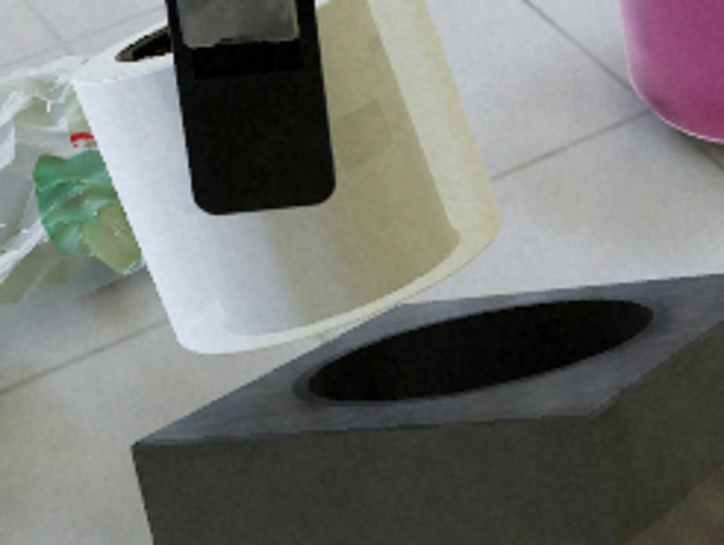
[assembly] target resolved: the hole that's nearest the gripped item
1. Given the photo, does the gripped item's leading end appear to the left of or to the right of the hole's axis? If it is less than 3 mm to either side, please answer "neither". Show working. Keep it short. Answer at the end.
Leading end at [341, 278], hole at [480, 347]
Gap along the axis ≈ 16.6 mm
Pushed straight in, it lands at [362, 372]
Its miss has a component of 120.2 px to the left
Scale that way ≈ 5.91 px/mm
Offset = 120.2 / 5.91 = 20.3 mm
Answer: left
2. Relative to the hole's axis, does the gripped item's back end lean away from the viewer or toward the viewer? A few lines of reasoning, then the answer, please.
If it were straight, the gripped item would be seen about 81° from end-on
It's seen about 75° from end-on
Its back end leans 81 - 75 = 6° toward the viewer, so its leading end points away from the viewer
Answer: toward
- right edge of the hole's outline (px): [653, 310]
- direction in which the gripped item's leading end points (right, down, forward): [0.34, 0.90, 0.27]
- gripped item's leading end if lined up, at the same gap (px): [460, 253]
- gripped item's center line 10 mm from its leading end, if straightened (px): [328, 220]
